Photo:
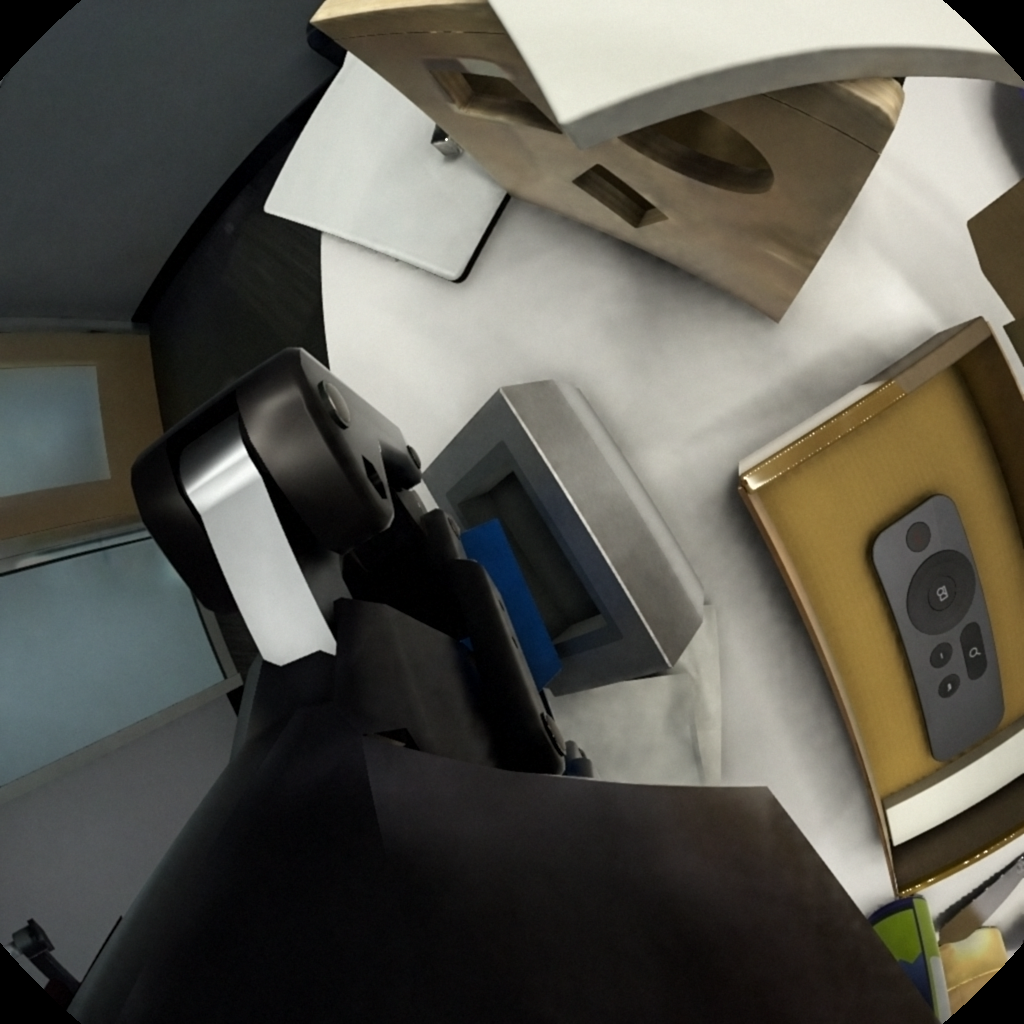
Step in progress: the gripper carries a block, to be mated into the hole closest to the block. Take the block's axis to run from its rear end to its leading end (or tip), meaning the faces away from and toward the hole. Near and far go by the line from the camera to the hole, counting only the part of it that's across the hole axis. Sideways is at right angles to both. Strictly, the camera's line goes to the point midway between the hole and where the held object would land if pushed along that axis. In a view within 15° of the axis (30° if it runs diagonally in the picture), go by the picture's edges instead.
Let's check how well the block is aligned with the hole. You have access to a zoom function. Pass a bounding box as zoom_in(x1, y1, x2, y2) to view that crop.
zoom_in(280, 400, 670, 790)
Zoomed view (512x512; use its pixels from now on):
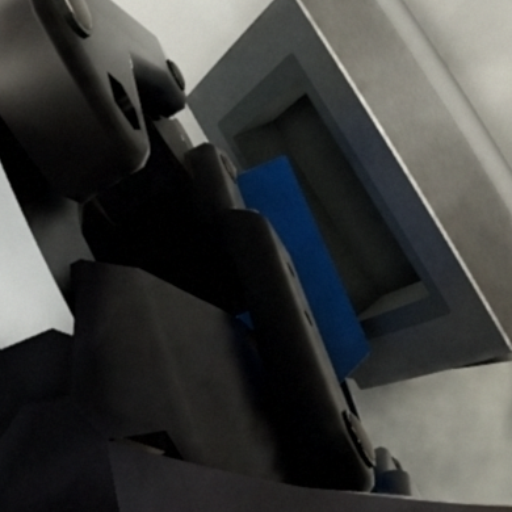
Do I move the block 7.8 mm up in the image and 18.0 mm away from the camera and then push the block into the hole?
No. That move goes the wrong way. Swing the block's rear end 9° away from the camera, pivoting on its leading end. Turn it 10° counterclockwise, as seen from its rear end. Shift the block 7.8 mm up in the image and 18.0 mm toward the camera. Then guide it straight in.
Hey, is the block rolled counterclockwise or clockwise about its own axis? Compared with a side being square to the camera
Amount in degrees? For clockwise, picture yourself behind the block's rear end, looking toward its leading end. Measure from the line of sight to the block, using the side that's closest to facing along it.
Clockwise, 15°
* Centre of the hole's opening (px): [324, 211]
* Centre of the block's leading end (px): [291, 266]
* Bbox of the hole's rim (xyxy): [232, 78, 430, 325]
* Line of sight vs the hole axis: 46°
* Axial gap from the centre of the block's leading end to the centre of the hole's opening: 4.9 mm
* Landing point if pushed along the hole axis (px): [302, 258]
